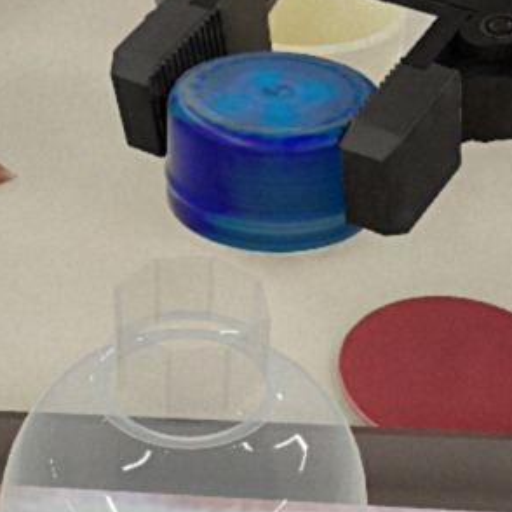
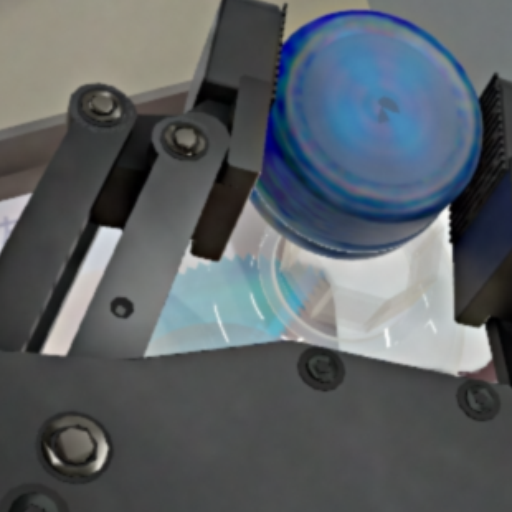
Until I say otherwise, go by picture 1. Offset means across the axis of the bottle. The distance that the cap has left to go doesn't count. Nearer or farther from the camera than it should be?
nearer
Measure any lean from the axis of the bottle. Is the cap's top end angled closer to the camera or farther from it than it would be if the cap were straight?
It's angled farther from the camera.
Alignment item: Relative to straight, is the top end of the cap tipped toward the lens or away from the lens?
The top end is tipped 5° away from the lens.
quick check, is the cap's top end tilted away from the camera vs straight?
yes
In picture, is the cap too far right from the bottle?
Yes
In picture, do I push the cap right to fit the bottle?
No
